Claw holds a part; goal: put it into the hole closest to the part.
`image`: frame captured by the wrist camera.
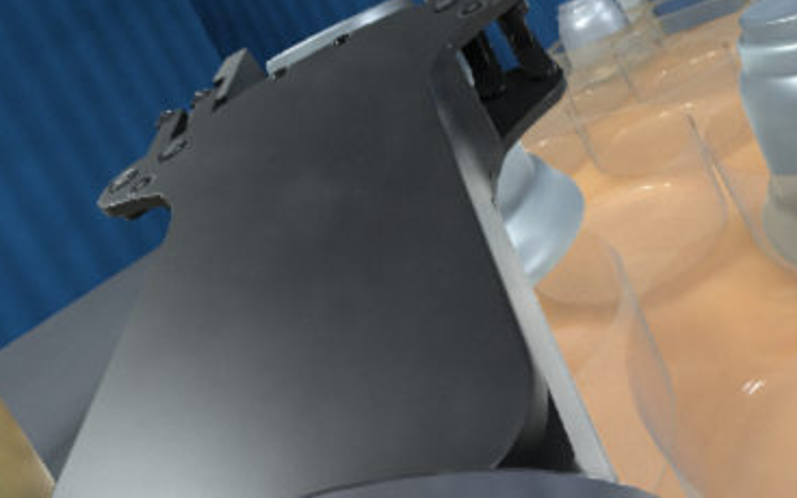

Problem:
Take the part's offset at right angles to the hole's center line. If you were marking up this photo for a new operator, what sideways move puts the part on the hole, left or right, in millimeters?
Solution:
Left, 5 mm
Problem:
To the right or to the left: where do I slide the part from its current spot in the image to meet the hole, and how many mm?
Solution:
To the left, 5 mm
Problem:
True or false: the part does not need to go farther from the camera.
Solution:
True
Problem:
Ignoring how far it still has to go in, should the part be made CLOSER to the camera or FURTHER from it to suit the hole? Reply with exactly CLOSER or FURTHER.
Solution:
CLOSER
